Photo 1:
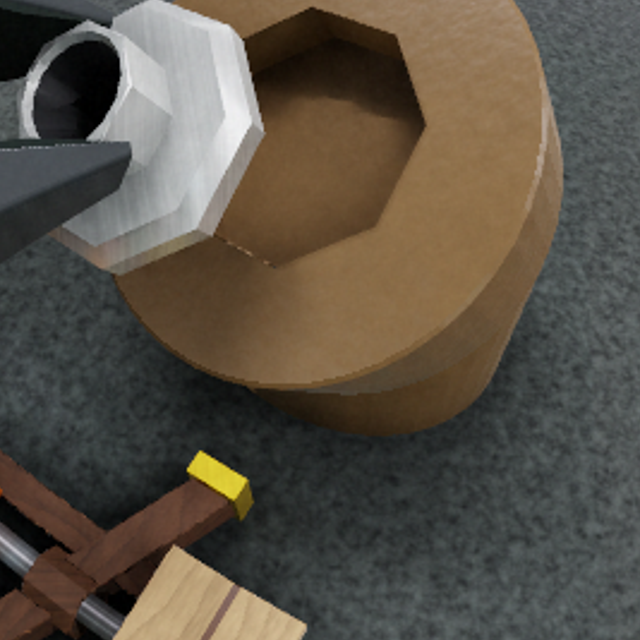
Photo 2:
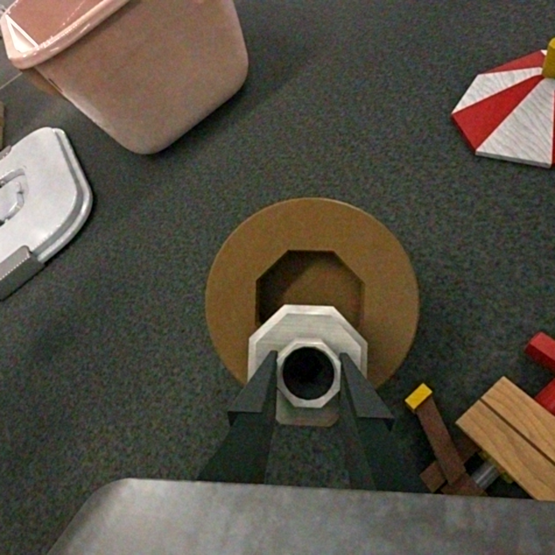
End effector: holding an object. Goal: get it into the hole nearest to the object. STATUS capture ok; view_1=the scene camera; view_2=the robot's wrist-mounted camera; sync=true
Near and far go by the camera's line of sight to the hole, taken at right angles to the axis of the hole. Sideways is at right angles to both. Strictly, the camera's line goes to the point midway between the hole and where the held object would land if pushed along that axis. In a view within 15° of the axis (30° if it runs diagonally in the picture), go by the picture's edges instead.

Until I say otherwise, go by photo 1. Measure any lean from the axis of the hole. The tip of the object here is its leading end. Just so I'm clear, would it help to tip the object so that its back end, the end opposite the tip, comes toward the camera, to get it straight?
No
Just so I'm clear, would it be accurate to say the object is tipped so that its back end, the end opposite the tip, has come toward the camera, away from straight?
Yes
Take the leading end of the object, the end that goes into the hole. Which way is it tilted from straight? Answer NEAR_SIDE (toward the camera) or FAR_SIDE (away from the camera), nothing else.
FAR_SIDE
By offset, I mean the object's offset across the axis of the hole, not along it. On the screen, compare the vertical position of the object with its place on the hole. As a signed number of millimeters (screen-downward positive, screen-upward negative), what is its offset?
+17.5 mm
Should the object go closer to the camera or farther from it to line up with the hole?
Closer
